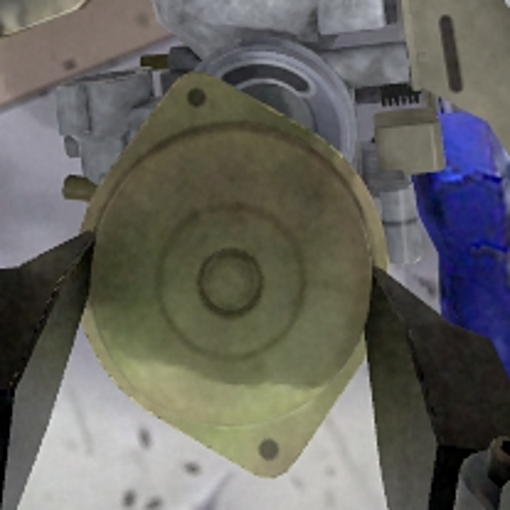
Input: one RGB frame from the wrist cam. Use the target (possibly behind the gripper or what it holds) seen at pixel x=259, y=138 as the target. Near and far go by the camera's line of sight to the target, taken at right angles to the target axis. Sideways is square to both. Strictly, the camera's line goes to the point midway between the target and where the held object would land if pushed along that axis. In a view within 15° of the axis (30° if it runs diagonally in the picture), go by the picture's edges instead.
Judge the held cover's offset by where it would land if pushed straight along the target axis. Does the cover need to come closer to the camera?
Yes.

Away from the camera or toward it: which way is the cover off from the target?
away

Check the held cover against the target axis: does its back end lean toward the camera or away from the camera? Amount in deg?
Toward, 9.9 degrees

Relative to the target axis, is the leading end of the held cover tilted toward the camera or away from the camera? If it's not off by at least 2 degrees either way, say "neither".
Away

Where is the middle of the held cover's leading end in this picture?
(231, 267)

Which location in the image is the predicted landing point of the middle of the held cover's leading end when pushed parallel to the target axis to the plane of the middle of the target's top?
(247, 226)

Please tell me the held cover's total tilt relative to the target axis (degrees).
10.3 degrees
